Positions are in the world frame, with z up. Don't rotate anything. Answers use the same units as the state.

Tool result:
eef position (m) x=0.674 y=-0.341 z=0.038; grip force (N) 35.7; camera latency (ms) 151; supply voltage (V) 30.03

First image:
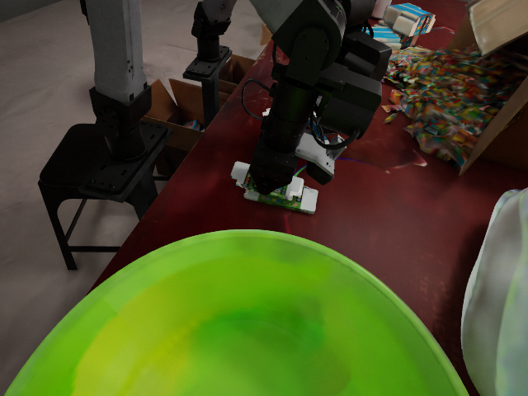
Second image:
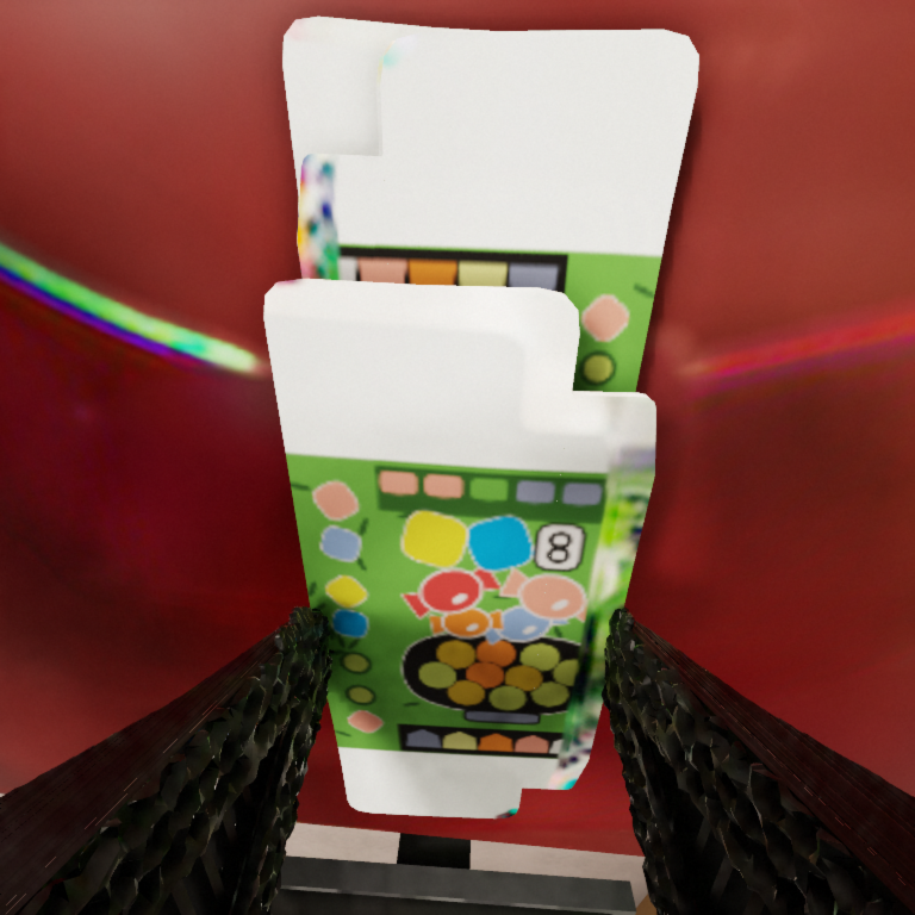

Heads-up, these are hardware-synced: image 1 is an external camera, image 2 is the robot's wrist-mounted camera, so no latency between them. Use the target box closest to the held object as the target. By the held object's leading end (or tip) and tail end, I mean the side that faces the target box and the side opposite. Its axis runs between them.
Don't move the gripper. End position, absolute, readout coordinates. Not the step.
x=0.674 y=-0.341 z=0.038
